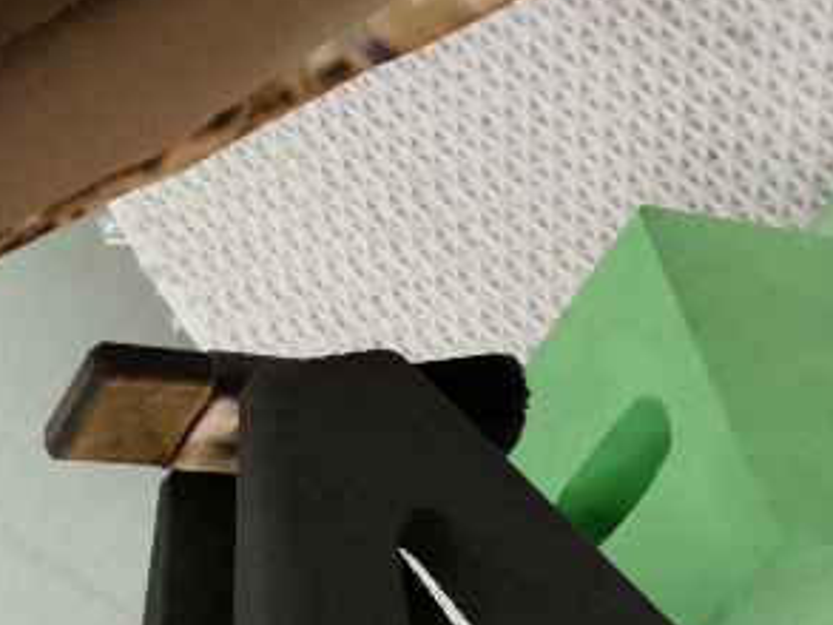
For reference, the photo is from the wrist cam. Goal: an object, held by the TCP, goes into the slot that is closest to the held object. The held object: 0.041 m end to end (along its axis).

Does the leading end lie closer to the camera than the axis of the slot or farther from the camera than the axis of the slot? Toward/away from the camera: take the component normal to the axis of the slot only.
Closer

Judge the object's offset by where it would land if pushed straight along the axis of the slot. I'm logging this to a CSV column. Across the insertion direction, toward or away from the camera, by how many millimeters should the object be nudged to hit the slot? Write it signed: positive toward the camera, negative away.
-7.0

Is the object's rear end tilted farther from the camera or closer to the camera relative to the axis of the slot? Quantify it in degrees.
3° closer

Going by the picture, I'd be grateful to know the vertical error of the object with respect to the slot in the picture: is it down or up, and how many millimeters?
Up, 3.4 mm

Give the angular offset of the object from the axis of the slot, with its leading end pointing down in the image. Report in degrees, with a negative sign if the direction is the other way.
0

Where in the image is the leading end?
(506, 436)

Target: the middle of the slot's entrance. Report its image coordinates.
(609, 482)

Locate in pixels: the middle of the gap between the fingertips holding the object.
(276, 408)

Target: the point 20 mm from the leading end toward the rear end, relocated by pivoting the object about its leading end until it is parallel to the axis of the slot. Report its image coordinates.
(304, 419)

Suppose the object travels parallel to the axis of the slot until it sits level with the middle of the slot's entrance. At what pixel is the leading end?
(651, 448)

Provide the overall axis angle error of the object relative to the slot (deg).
3
